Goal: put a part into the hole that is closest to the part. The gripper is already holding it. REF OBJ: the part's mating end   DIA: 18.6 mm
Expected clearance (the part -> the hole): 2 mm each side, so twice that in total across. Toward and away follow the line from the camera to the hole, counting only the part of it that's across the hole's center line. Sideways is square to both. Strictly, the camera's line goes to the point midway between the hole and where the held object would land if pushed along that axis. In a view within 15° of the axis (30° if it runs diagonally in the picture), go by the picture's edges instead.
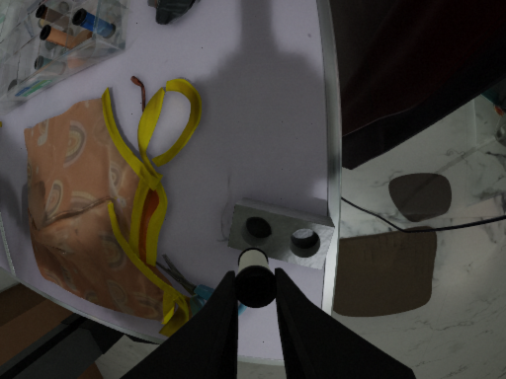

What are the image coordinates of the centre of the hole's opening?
(255, 231)
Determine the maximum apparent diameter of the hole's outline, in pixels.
31
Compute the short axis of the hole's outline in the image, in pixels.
29
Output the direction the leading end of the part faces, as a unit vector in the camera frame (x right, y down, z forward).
[0.01, 0.07, 1.00]
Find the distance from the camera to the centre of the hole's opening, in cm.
18.0 cm
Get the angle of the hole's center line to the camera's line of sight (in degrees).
21
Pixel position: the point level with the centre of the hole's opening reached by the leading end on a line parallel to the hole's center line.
(260, 245)
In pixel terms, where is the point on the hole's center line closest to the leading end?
(247, 245)
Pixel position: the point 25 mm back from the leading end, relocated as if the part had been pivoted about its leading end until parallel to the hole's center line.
(243, 280)
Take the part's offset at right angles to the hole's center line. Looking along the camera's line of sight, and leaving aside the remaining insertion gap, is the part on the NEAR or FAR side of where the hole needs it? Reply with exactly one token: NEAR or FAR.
FAR
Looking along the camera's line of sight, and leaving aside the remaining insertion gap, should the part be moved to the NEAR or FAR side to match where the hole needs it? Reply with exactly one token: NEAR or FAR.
NEAR
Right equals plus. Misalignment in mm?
7.6 mm
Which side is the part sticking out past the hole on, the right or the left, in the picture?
right
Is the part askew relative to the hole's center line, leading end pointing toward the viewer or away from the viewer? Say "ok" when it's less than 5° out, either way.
Away
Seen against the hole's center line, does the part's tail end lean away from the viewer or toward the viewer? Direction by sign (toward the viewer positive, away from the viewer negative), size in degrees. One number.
16
